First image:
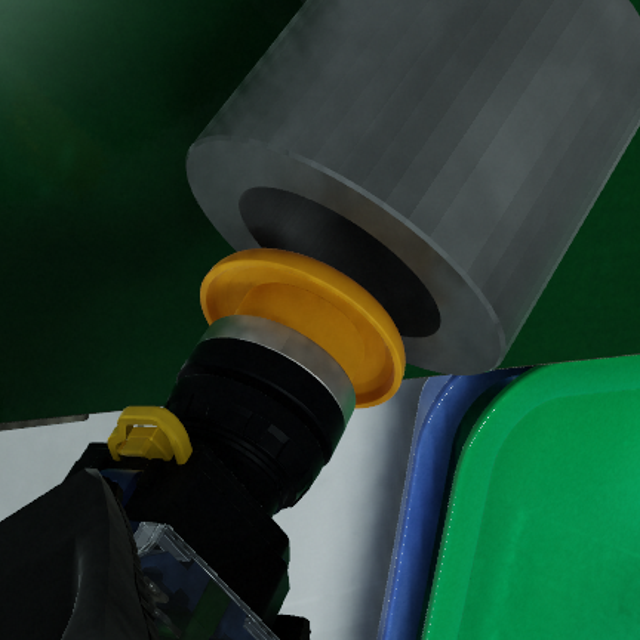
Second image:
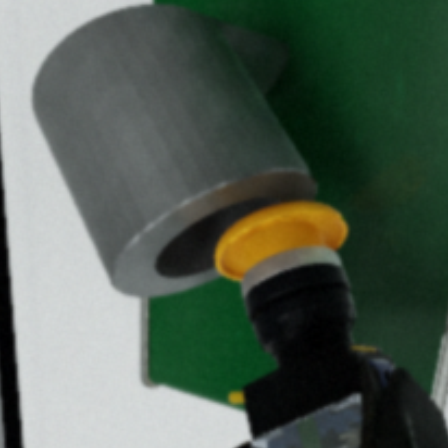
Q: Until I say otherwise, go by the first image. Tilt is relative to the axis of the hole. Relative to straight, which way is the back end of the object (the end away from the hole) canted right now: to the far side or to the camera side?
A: Camera side
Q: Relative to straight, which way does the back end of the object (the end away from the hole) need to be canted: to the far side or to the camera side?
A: Far side
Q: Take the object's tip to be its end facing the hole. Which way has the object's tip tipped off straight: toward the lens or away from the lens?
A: Away from the lens, by 15°.
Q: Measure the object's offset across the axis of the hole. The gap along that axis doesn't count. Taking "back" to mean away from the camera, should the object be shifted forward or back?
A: forward
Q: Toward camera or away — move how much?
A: 15 mm toward the camera.
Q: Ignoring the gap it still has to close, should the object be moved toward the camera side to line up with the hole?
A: Yes
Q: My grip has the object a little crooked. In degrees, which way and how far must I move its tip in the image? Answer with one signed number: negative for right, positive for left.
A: -5°
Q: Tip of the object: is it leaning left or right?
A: Left.
